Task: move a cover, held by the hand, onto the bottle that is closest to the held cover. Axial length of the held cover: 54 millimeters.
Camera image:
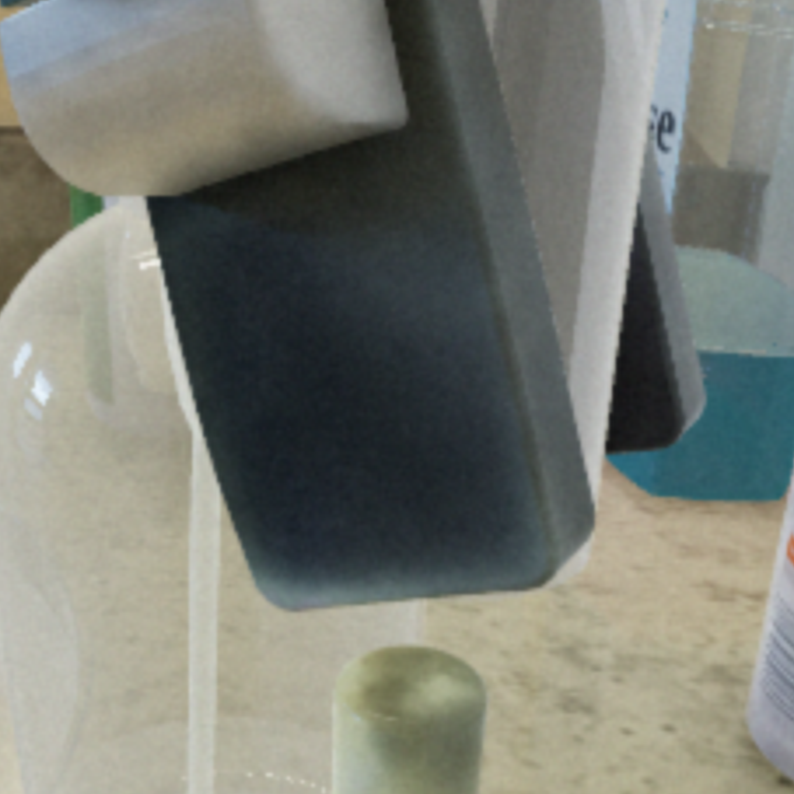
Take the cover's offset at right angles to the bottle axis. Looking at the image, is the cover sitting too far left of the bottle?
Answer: No
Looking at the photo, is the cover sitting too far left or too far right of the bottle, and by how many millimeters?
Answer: Too far right, 1.8 mm
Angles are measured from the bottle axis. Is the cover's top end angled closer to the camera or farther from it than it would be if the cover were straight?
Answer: It's angled farther from the camera.
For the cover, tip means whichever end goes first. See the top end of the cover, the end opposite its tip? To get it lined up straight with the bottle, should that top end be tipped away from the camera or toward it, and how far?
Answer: Toward the camera, 4 degrees.
